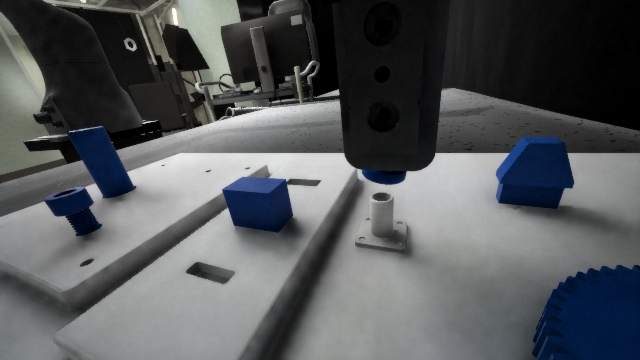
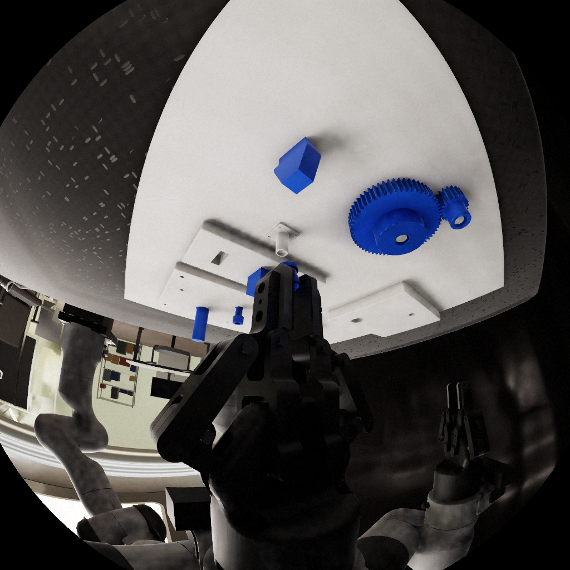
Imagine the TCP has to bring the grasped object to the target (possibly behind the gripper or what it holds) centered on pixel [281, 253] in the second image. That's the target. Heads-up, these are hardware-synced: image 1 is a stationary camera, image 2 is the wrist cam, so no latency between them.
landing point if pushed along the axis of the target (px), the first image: [382, 202]
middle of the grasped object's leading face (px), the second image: [287, 267]
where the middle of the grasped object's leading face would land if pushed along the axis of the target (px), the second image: [287, 254]
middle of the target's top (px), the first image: [381, 196]
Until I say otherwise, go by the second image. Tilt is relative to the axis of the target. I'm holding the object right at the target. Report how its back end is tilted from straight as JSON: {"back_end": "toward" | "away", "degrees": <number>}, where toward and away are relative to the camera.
{"back_end": "toward", "degrees": 7}
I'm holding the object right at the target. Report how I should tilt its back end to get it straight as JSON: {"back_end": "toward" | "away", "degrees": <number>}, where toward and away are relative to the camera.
{"back_end": "away", "degrees": 7}
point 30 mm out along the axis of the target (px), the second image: [280, 295]
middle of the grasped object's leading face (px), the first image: [382, 175]
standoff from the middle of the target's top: 10 mm
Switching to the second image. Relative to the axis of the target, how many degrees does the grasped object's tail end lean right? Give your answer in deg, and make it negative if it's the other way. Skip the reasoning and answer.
6
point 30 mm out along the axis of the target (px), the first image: [380, 109]
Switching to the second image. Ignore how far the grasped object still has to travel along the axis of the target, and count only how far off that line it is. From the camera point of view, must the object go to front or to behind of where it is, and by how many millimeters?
To front, 2 mm
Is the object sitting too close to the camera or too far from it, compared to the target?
Too far
